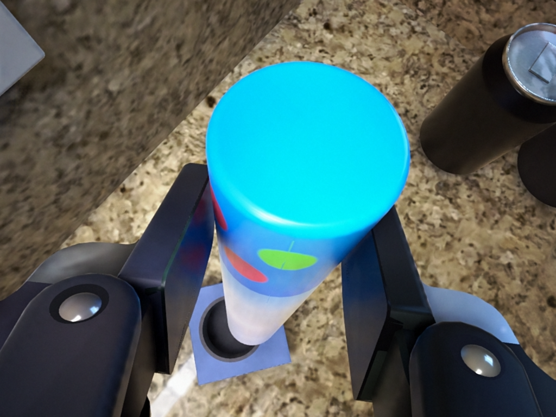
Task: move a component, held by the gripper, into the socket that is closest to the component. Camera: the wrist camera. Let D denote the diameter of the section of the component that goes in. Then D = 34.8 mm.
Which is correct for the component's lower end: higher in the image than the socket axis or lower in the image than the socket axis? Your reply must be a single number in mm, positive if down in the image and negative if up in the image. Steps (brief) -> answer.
Leading end at (252, 319), socket at (231, 327)
Gap along the axis ≈ 5.6 mm
Pushed straight in, it lands at (252, 318)
Its miss has a component of 9.0 px up in the image
Scale that way ≈ 1.49 px/mm
Offset = 9.0 / 1.49 = 6.0 mm
Final answer: -6.0
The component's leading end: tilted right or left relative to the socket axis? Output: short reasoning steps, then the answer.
Leading end at (252, 319)
50 mm back along its center line: (255, 307)
If it were straight, that would be at (251, 322)
The difference has a component of 3.4 px right
At about 1.77 px/mm, that's 3.4 / 1.77 = 1.9 mm
Its rear end leans asin(1.9 / 50) = 2° that way, so its leading end points left
Final answer: left
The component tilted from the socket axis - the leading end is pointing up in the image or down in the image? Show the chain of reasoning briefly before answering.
Leading end at (252, 319)
50 mm back along its center line: (255, 307)
If it were straight, that would be at (251, 322)
The difference has a component of 14.8 px up in the image
At about 1.83 px/mm, that's 14.8 / 1.83 = 8.1 mm
Its rear end leans asin(8.1 / 50) = 9° that way, so its leading end points down in the image
Final answer: down
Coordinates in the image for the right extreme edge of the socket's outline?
(261, 327)
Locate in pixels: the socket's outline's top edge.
(232, 297)
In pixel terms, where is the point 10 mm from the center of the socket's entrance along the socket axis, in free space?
(230, 328)
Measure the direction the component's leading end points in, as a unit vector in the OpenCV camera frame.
[-0.09, 0.40, 0.91]
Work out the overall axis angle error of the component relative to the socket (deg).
10 degrees
